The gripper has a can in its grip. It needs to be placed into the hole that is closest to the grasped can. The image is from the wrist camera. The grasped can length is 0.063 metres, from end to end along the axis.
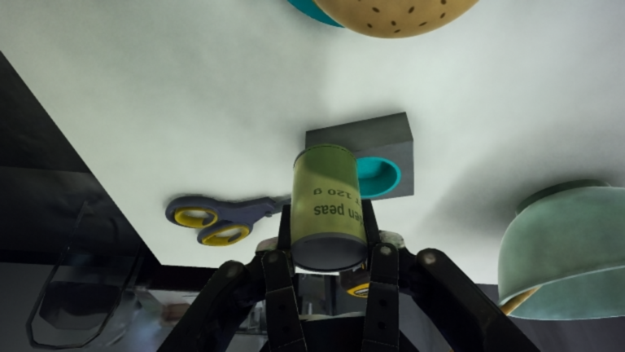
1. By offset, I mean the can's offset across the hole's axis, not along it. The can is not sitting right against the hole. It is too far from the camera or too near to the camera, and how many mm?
Too near to the camera, by 26.4 mm.
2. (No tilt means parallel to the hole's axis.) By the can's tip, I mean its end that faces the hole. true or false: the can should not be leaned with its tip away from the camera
true
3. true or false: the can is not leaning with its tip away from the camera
false
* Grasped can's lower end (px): [325, 167]
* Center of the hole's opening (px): [367, 179]
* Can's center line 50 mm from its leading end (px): [329, 235]
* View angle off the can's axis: 48°
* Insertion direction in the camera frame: [0.01, -0.79, 0.61]
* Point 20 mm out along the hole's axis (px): [370, 202]
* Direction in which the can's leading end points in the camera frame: [-0.01, -0.77, 0.64]
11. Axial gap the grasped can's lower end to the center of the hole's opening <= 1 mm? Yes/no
No
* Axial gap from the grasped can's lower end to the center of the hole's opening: 7.5 mm
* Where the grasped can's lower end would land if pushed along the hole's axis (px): [325, 159]
